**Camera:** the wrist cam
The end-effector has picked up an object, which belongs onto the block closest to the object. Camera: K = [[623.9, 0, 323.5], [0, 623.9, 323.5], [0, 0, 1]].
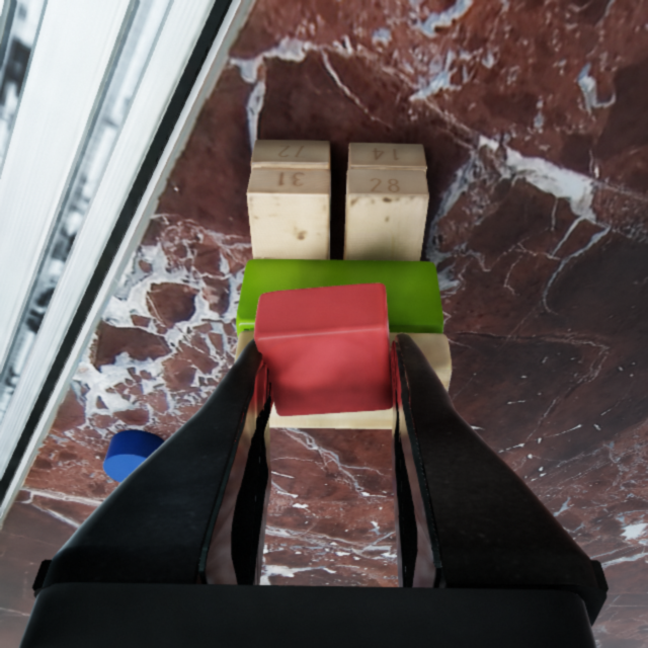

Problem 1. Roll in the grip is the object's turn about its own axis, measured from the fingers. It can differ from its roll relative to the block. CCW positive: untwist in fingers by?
-6.6°
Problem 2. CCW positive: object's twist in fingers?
+6.6°
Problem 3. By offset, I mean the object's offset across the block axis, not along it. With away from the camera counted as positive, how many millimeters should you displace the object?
30 mm
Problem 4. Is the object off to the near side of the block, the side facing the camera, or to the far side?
near
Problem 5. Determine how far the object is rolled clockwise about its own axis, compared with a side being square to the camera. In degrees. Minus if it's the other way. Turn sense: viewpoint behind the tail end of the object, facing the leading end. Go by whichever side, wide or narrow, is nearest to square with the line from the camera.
-7.8
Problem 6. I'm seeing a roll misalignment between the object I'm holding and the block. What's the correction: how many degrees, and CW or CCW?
6.7° CW
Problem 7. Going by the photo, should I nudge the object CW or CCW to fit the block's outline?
Nudge it 6.7° CW.
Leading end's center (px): x=329, y=330
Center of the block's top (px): x=342, y=401
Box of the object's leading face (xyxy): [258, 280, 391, 373]
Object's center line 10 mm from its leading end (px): x=328, y=360
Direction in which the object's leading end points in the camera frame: [0.02, -0.72, 0.70]
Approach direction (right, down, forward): [0.02, -0.71, 0.71]
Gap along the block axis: 1 mm
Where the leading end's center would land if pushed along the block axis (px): x=329, y=328
